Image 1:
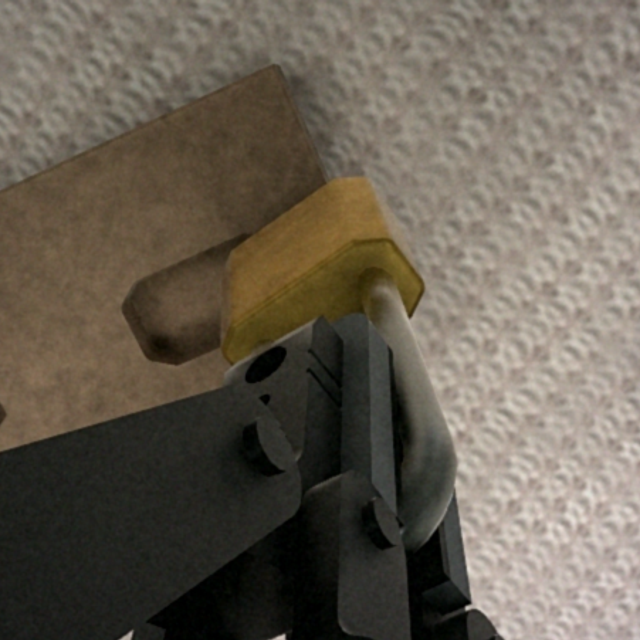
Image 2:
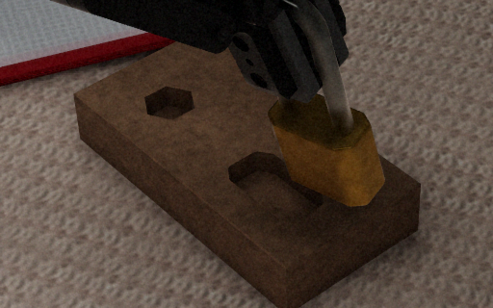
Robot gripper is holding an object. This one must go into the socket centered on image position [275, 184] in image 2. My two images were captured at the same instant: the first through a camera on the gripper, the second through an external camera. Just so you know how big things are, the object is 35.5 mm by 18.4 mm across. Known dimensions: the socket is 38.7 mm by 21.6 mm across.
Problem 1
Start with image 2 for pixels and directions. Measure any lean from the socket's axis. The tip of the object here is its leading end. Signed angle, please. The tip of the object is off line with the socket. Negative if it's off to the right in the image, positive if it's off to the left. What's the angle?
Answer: -11°

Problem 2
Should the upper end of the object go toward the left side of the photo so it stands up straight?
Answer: No

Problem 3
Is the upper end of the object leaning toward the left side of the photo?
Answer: Yes

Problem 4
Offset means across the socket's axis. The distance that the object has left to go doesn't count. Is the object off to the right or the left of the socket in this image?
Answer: The right

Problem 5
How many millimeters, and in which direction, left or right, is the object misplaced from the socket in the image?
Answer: 21.5 mm, right

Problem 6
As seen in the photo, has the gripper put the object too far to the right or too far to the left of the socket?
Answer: It has put it too far to the right.

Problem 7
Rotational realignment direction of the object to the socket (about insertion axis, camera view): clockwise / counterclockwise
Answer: clockwise

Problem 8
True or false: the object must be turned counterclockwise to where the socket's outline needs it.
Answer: False

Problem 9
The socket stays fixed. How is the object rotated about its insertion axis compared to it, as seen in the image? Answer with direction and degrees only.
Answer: counterclockwise 12 degrees

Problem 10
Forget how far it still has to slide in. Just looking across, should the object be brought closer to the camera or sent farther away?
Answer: farther away

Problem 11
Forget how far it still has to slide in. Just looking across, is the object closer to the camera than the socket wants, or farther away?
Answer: closer

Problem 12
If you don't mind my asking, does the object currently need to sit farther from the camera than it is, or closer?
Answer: farther

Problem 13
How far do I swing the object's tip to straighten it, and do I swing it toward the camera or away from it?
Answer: 9°, toward the camera

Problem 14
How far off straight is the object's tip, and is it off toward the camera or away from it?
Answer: 9°, away from the camera
